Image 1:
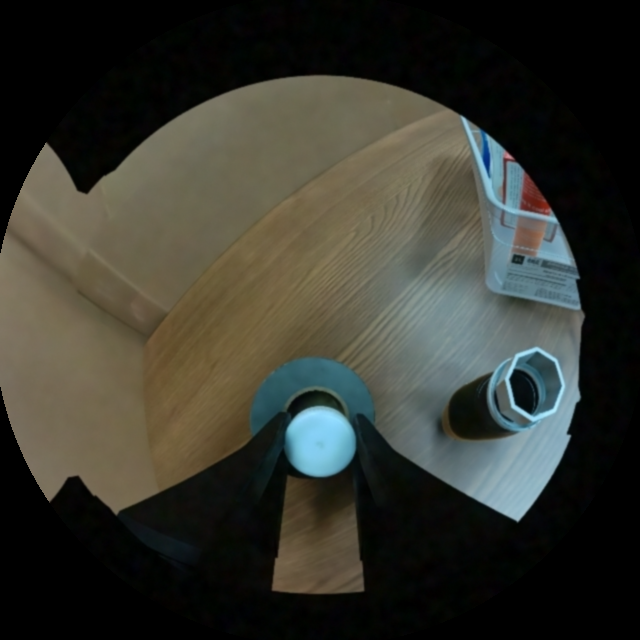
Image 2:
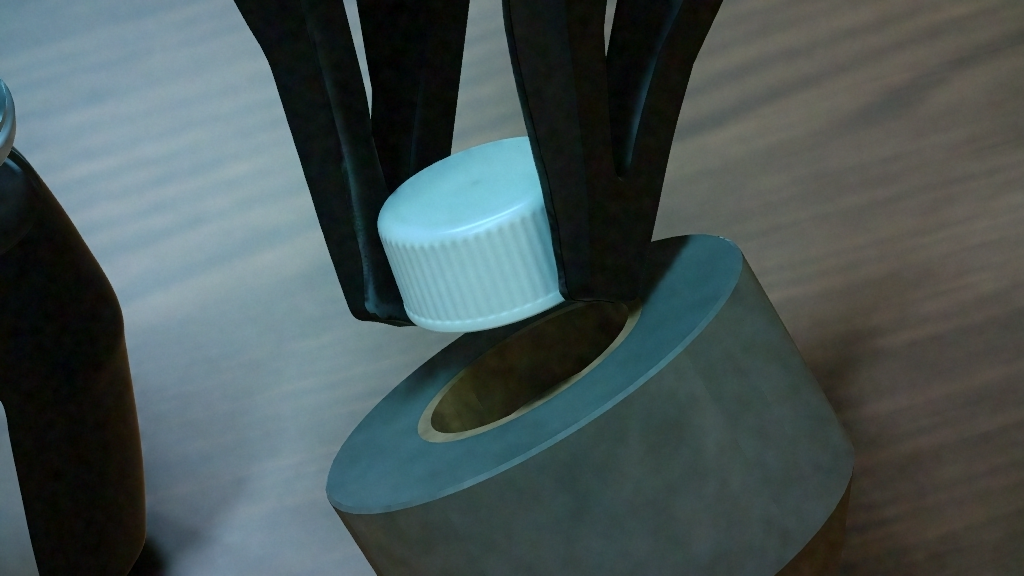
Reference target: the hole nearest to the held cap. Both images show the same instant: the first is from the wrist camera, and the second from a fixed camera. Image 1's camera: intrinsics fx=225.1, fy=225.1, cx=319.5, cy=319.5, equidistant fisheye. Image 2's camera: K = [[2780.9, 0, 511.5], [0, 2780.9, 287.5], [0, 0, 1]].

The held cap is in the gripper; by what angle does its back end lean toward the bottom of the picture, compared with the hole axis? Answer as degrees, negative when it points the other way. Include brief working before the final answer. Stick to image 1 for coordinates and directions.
Leading end at (320, 437)
10 mm back along its center line: (320, 442)
If it were straight, that would be at (325, 442)
The difference has a component of 0.5 px toward the top of the picture
At about 2.2 px/mm, that's 0.5 / 2.2 = 0.2 mm
Its back end leans asin(0.2 / 10) = 1° that way, so its leading end points toward the bottom of the picture
Answer: -1
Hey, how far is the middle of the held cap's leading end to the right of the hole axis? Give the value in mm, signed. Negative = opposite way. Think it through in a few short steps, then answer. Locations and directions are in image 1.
Leading end at (320, 437), hole at (316, 420)
Gap along the axis ≈ 10.8 mm
Pushed straight in, it lands at (315, 433)
Its miss has a component of 1.0 px left
Scale that way ≈ 1.93 px/mm
Offset = 1.0 / 1.93 = 0.5 mm
Answer: -0.5
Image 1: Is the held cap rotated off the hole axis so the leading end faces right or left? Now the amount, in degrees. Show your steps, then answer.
Leading end at (320, 437)
10 mm back along its center line: (320, 442)
If it were straight, that would be at (325, 442)
The difference has a component of 5.5 px left
At about 2.32 px/mm, that's 5.5 / 2.32 = 2.4 mm
Its back end leans asin(2.4 / 10) = 14° that way, so its leading end points right
Answer: Right, 14 degrees
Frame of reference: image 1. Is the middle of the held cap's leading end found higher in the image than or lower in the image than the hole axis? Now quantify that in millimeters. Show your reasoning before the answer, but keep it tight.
Leading end at (320, 437), hole at (316, 420)
Gap along the axis ≈ 10.8 mm
Pushed straight in, it lands at (315, 433)
Its miss has a component of 12.4 px toward the bottom of the picture
Scale that way ≈ 1.87 px/mm
Offset = 12.4 / 1.87 = 6.6 mm
Answer: Lower, 6.6 mm
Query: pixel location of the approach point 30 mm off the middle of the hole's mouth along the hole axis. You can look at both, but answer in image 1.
(333, 432)
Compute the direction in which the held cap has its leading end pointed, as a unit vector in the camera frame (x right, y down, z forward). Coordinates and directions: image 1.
[0.00, 0.31, 0.95]
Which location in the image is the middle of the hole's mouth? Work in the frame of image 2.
(529, 366)
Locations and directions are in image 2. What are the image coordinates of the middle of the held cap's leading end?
(510, 277)
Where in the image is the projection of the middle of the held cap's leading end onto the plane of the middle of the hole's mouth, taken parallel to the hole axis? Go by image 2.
(549, 341)
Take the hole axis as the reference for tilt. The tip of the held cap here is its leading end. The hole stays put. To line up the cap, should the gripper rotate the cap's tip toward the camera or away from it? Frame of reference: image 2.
Rotate the tip 9° toward the camera.
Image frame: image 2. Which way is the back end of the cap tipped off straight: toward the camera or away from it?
The back end is tipped toward the camera.
